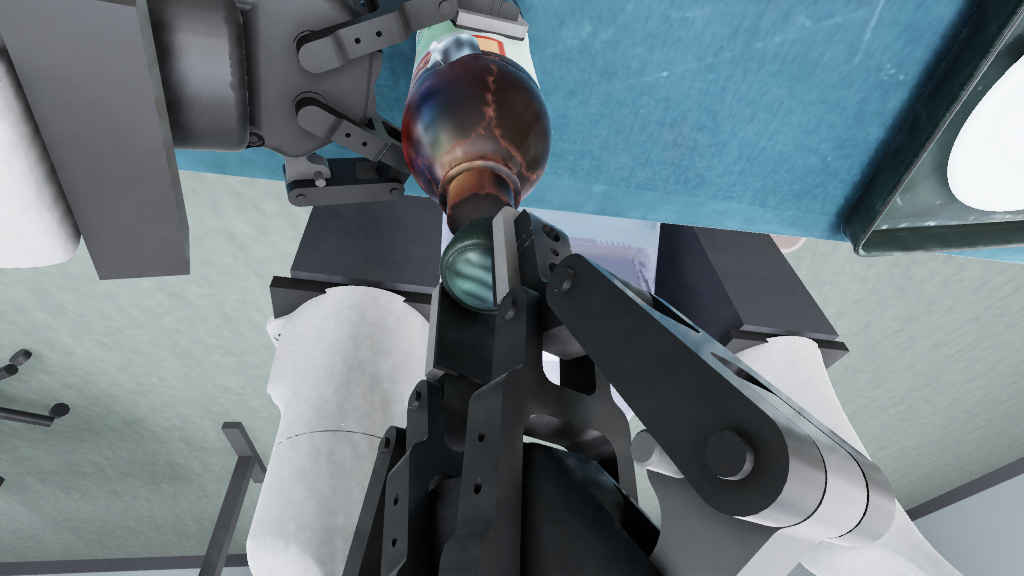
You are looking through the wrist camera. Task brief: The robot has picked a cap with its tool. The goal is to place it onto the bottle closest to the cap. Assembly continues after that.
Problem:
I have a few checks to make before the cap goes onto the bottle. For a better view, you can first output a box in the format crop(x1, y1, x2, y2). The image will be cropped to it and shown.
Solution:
crop(410, 100, 600, 290)
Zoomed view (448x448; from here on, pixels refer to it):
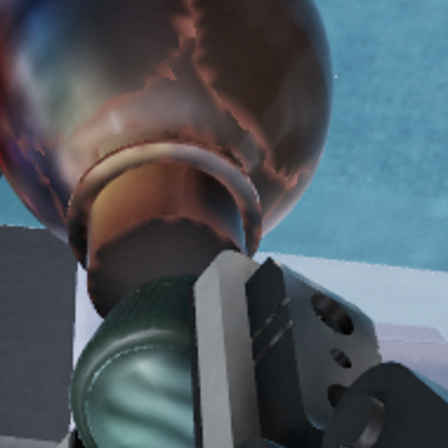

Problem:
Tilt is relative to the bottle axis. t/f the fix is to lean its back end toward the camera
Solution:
false

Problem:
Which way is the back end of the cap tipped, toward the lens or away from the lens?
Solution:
Toward the lens

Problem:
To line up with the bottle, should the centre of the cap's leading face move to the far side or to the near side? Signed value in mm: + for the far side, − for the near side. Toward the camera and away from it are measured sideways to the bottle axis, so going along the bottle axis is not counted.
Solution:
0.4

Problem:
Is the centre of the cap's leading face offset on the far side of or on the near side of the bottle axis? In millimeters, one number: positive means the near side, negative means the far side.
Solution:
0.4

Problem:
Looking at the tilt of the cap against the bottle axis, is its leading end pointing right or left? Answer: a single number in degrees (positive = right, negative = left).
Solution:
16

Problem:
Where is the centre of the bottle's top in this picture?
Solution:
(168, 283)

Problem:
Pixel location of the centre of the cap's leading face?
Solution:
(198, 363)

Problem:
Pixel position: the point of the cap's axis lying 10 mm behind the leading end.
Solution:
(181, 400)

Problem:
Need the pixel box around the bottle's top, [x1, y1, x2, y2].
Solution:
[85, 215, 249, 344]

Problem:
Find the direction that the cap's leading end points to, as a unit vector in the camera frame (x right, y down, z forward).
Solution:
[0.21, -0.55, 0.81]

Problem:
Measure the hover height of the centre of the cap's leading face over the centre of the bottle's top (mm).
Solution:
19.1

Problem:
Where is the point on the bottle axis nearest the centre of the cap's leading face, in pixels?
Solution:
(171, 367)

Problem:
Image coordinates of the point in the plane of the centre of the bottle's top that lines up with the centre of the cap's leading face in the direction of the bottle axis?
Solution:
(193, 280)

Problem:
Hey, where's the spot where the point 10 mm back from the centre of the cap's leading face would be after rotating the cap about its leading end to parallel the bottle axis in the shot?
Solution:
(202, 413)

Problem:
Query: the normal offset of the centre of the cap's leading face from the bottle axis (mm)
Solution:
3.9

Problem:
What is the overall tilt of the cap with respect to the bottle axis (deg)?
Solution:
20
